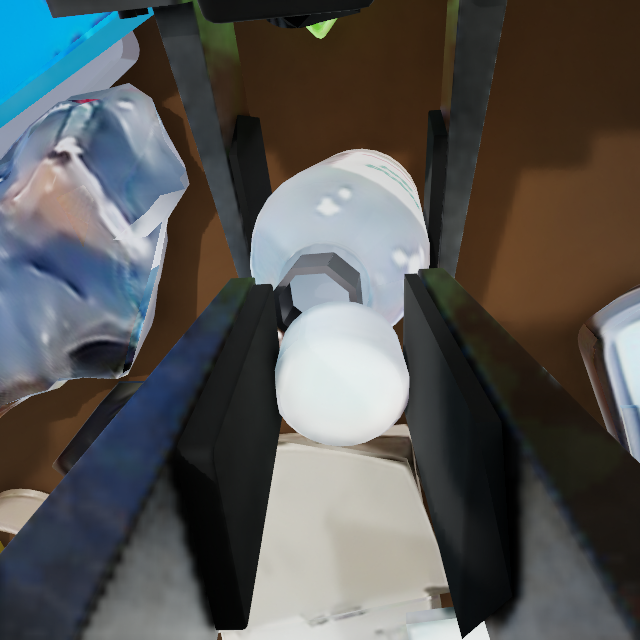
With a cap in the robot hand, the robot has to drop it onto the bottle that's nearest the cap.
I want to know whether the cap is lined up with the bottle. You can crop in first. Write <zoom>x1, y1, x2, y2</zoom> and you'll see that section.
<zoom>240, 240, 470, 470</zoom>
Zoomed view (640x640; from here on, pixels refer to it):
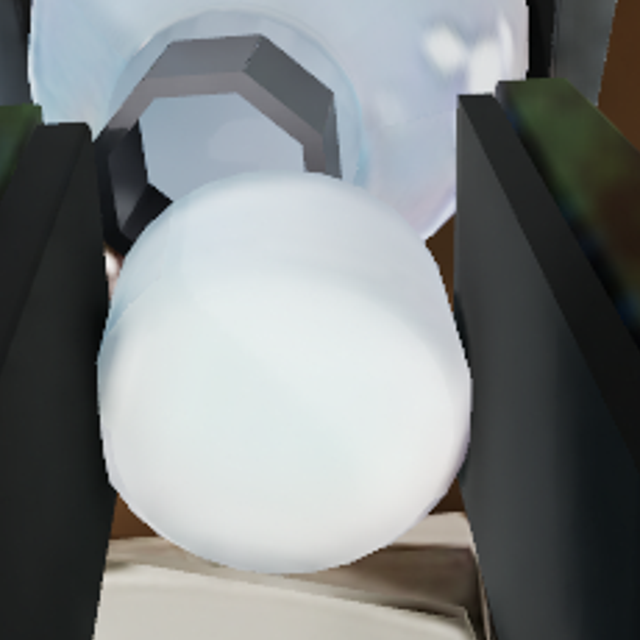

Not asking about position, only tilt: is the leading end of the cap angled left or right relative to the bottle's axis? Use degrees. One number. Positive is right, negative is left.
-6.7

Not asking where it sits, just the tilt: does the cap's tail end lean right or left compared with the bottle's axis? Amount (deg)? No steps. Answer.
6.7 degrees right

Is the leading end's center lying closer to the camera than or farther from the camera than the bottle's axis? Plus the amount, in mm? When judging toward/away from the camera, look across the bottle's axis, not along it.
5.3 mm farther

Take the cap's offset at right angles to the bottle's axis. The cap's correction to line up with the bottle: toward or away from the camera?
Toward

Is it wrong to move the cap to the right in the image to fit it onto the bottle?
Yes

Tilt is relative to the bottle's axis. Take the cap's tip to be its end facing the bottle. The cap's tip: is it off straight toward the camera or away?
Away, by 3.3°.

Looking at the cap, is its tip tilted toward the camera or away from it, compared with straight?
away

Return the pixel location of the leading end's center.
(278, 326)

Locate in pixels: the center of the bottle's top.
(208, 191)

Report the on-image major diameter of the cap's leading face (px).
335

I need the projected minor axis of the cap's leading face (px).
297

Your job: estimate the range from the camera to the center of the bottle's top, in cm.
8.4 cm

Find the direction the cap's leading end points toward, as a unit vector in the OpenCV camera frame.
[0.03, -0.39, 0.92]

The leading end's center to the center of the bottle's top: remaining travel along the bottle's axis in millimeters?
5.1 mm

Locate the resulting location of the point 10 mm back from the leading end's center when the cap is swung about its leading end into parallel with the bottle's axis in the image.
(258, 409)

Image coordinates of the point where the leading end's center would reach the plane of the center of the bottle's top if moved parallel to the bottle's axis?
(287, 291)
